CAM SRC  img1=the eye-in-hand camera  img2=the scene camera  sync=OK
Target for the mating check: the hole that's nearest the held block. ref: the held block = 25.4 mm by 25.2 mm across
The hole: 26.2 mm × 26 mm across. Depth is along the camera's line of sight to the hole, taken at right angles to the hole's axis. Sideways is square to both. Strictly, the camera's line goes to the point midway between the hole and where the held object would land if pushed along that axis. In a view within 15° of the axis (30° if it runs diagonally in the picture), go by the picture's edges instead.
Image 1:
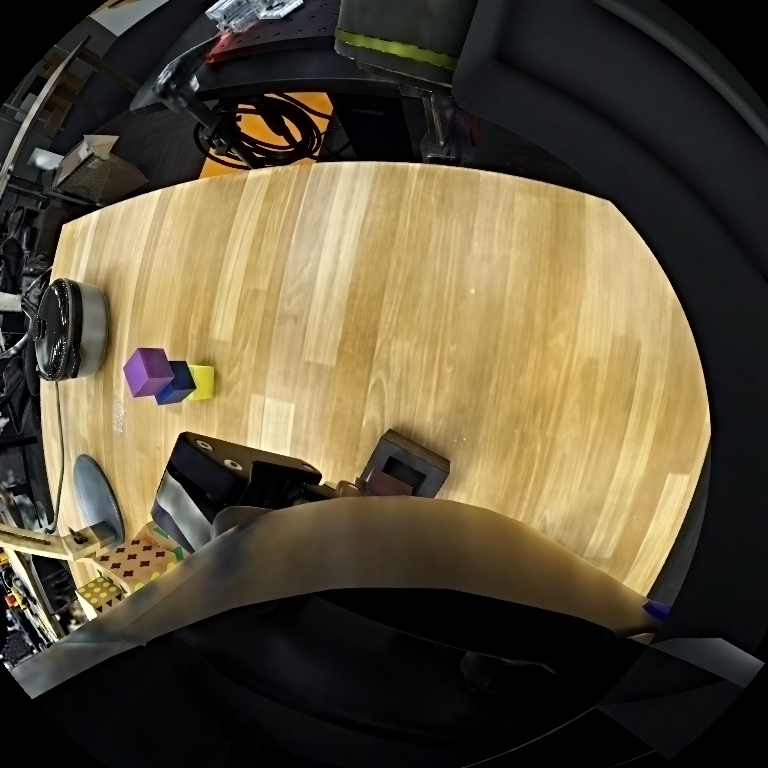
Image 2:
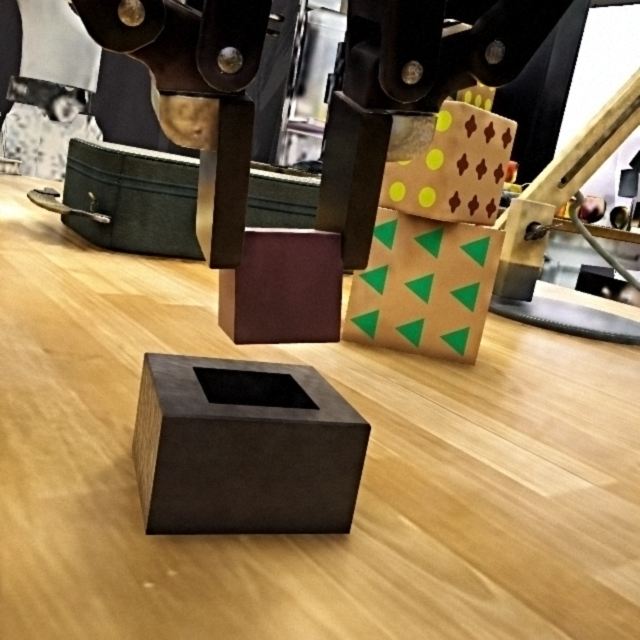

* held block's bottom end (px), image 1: (383, 493)
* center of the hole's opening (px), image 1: (398, 482)
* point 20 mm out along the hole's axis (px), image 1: (392, 495)
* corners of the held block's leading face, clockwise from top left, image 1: (374, 466), (412, 487), (392, 517), (355, 498)
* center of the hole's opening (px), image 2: (253, 387)
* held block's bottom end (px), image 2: (276, 334)
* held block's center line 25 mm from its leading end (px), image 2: (279, 233)
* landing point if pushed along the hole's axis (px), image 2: (268, 381)
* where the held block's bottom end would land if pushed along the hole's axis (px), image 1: (387, 485)

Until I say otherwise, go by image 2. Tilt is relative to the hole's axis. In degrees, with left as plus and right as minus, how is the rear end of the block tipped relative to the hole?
+8.0°

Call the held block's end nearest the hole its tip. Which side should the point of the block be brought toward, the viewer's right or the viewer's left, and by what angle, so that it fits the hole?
The viewer's left, 8.0°

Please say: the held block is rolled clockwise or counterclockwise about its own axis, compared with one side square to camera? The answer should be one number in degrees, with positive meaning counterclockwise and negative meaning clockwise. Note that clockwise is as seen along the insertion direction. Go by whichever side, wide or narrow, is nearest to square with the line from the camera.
13.4

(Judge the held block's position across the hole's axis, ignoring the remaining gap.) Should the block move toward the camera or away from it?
toward

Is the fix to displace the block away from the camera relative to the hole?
No

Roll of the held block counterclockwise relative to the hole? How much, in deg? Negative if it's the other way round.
-2.2

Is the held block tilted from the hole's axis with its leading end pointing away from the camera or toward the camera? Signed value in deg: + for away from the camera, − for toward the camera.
-2.8

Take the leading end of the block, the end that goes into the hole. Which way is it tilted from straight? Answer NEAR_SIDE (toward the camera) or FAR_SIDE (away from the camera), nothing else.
NEAR_SIDE
